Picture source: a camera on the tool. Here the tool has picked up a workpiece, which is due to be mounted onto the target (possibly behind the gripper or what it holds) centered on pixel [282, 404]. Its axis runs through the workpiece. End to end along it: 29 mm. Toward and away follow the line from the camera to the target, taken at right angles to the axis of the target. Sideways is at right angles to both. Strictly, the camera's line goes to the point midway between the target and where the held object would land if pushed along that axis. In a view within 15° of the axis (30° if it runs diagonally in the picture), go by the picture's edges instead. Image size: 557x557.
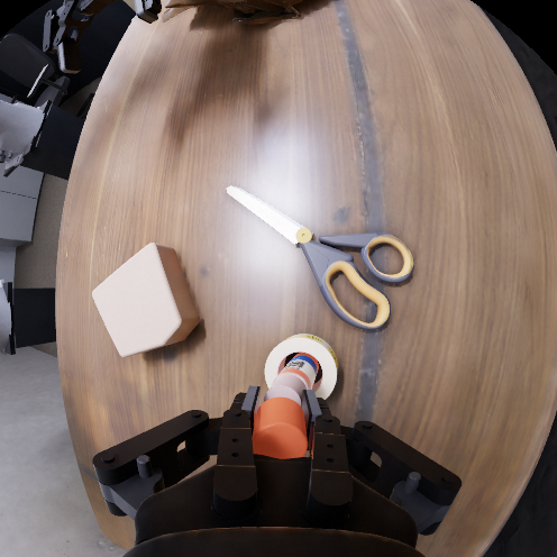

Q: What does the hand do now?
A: Tilt the workpiece's back end 13° left, pivoting on its leading end. Move the workpiece 3 mm left and 2 mm towards the camera. Then guide it straight on.
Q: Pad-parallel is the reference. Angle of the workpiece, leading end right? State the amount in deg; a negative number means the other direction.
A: 0
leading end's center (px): [280, 418]
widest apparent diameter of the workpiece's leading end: 48 px
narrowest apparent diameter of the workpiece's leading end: 41 px
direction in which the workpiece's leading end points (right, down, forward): [0.08, -0.17, 0.98]
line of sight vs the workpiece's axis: 29°
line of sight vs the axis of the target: 25°
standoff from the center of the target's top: 14 mm
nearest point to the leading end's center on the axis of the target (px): [276, 413]
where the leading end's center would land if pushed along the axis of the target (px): [285, 408]
